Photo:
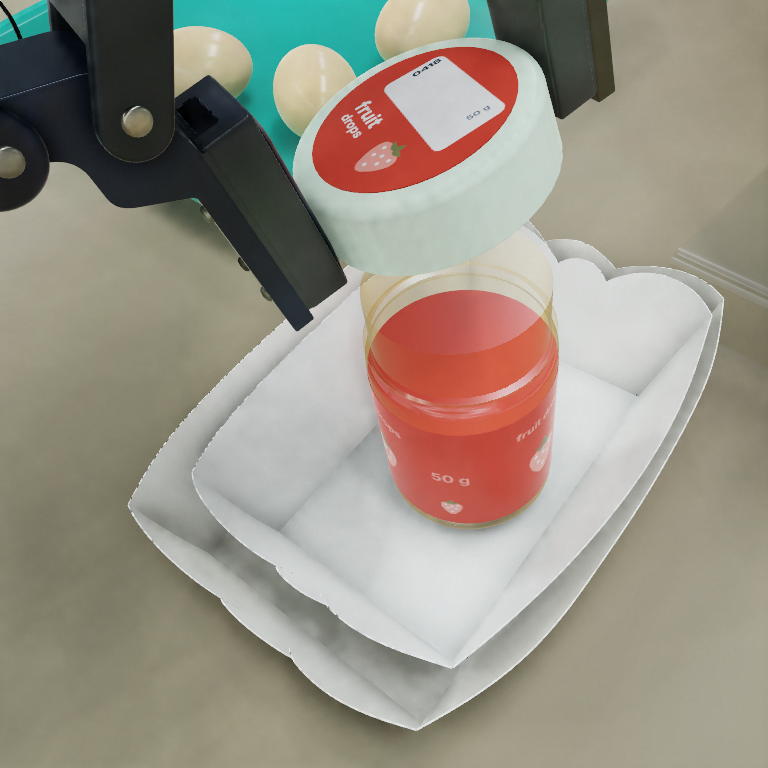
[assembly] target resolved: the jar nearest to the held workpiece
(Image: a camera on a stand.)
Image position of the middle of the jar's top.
(454, 281)

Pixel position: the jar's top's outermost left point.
(358, 291)

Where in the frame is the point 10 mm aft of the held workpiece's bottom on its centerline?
(421, 147)

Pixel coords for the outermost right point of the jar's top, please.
(553, 270)

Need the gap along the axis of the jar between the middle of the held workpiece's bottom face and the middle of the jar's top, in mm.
26.2 mm

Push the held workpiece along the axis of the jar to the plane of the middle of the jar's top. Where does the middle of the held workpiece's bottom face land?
(445, 270)

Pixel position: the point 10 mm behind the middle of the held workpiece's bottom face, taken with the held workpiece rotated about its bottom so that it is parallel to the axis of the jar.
(433, 144)

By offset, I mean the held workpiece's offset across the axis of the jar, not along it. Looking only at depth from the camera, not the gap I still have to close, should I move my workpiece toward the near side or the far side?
Toward the near side.

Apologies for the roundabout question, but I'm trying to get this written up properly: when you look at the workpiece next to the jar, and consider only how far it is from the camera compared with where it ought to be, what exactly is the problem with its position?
It's too far from the camera

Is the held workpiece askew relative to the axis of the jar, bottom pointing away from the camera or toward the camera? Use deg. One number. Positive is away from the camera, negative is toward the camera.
1
